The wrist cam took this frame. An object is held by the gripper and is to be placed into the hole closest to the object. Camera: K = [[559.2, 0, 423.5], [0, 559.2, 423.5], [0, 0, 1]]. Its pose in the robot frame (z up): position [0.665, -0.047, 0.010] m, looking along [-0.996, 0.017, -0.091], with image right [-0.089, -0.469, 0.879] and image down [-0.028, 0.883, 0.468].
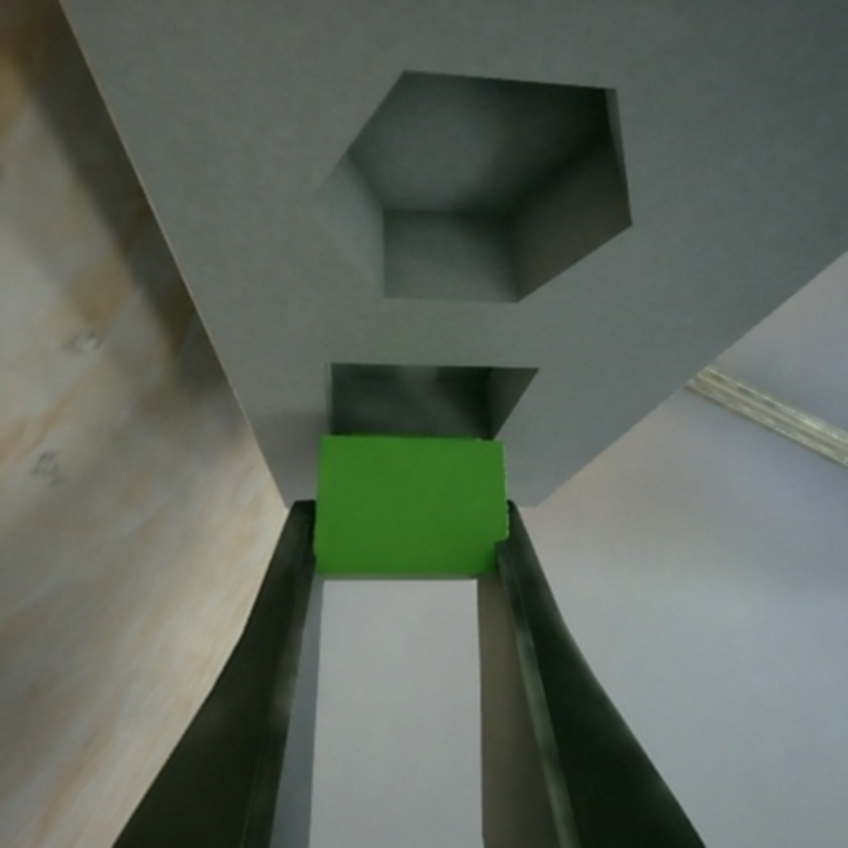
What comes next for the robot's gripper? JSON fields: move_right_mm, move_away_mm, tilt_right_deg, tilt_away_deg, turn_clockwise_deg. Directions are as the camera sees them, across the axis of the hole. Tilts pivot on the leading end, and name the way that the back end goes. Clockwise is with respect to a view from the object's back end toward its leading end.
{"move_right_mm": 3.2, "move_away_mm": -12.8, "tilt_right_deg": 2, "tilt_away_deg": -5, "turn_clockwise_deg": 0}
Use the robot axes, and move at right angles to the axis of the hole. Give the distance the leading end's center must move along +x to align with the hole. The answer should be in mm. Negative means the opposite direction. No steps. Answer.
11.6
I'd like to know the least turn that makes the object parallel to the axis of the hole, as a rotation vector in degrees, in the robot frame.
[2, 2, -4]
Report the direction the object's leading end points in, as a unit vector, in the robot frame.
[-0.28, -0.83, -0.48]
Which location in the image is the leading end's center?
[405, 452]
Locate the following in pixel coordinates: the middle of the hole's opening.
[421, 410]
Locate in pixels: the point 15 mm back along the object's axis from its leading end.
[405, 529]
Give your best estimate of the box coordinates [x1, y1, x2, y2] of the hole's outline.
[321, 362, 540, 443]
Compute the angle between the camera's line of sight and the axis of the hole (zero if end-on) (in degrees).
66.1
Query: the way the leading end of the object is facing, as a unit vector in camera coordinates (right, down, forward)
[0.00, -0.95, 0.30]
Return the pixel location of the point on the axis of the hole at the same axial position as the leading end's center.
[421, 427]
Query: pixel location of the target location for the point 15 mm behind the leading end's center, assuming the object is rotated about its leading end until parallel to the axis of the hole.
[407, 528]
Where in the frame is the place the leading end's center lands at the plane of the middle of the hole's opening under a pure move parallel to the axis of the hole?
[405, 436]
